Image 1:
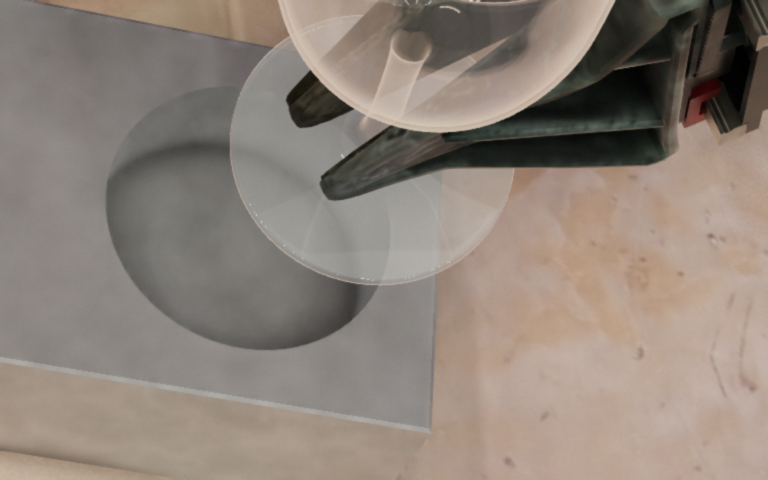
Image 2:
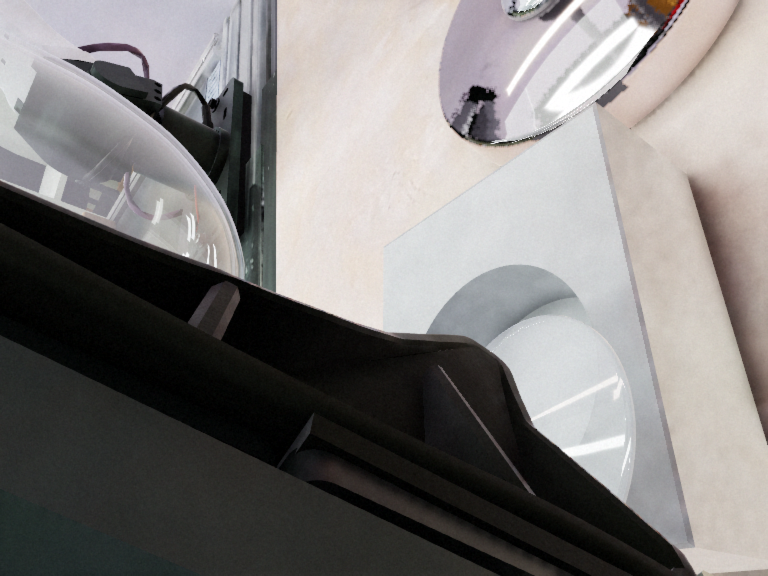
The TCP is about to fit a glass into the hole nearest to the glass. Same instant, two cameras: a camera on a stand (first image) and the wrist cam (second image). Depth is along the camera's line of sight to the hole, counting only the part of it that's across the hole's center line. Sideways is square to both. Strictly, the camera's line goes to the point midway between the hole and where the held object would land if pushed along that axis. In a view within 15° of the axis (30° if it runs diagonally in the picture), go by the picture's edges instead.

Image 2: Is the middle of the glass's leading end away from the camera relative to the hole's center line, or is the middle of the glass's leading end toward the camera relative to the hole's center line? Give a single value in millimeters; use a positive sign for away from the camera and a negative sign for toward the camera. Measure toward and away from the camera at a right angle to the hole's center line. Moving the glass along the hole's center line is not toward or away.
-26.7

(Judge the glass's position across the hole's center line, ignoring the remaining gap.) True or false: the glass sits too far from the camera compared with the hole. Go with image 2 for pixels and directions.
False

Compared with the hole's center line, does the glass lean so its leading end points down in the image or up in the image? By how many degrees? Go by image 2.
down, 4°

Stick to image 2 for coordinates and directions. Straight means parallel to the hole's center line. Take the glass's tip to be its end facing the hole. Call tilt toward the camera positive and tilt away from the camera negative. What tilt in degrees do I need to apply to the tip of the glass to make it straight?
-11°

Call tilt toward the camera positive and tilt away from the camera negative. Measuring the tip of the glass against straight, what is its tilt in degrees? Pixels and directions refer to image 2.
+11°
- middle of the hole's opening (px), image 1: (249, 215)
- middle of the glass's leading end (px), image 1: (372, 150)
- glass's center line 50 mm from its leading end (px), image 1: (402, 70)
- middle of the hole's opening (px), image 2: (488, 382)
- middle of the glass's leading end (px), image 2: (517, 456)
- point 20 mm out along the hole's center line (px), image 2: (435, 364)
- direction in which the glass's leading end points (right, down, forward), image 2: [0.85, 0.38, 0.36]
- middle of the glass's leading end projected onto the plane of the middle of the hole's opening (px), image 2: (549, 464)
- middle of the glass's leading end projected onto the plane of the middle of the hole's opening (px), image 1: (358, 172)

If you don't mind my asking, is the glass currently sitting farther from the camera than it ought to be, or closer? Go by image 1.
farther

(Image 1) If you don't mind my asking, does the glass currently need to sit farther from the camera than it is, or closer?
closer

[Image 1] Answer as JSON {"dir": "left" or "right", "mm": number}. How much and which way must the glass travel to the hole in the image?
{"dir": "left", "mm": 17.0}

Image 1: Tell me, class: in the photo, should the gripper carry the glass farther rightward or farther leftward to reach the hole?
It should carry it farther leftward.
